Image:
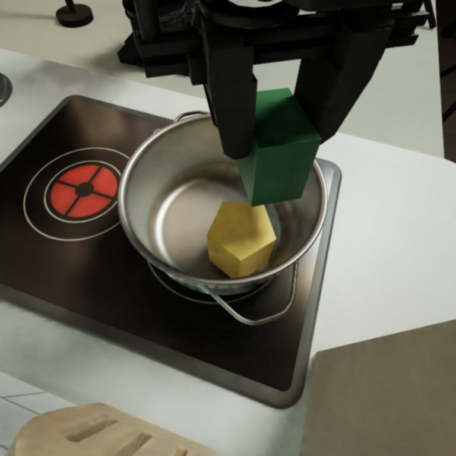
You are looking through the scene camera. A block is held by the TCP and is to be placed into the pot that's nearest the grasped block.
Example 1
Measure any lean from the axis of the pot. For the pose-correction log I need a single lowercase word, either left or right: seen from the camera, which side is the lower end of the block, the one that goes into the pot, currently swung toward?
right
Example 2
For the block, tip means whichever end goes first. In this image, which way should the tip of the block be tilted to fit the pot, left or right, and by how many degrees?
Left, 2 degrees
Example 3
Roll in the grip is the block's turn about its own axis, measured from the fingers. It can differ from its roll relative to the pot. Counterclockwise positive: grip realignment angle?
+2°
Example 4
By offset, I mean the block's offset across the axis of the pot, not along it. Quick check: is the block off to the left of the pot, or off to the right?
It's off to the right.
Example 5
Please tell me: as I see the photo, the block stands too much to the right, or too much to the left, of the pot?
Too much to the right
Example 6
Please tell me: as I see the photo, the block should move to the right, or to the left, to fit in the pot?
To the left
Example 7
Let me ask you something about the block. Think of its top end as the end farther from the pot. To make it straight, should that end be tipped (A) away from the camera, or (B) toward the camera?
B
